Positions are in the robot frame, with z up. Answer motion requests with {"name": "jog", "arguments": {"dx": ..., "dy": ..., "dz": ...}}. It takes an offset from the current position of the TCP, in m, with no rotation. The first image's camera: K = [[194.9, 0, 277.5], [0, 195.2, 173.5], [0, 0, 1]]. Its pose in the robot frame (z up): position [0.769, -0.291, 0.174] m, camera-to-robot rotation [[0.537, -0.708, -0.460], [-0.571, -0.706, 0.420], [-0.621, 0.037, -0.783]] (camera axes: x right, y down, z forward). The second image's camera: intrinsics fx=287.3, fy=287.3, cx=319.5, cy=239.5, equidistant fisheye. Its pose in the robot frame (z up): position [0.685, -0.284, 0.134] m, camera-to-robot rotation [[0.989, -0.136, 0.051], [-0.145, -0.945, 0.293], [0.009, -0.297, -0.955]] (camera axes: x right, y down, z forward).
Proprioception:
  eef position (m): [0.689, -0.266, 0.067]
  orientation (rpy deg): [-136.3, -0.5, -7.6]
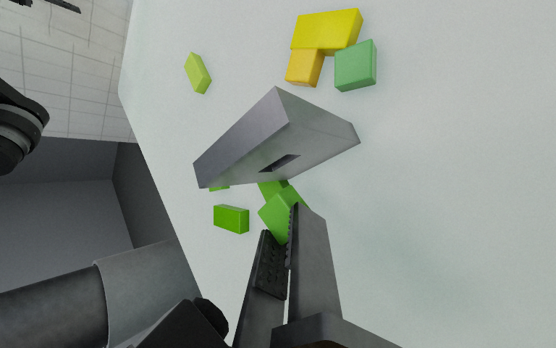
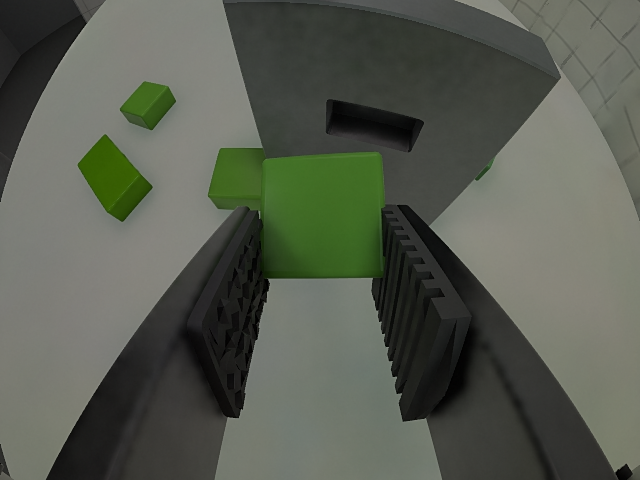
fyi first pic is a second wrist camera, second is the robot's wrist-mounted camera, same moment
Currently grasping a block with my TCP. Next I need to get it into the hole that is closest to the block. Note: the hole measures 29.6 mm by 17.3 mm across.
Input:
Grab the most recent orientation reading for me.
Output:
[-136.3, -0.5, -7.6]

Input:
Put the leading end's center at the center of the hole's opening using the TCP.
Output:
{"name": "jog", "arguments": {"dx": 0.018, "dy": 0.016, "dz": -0.006}}
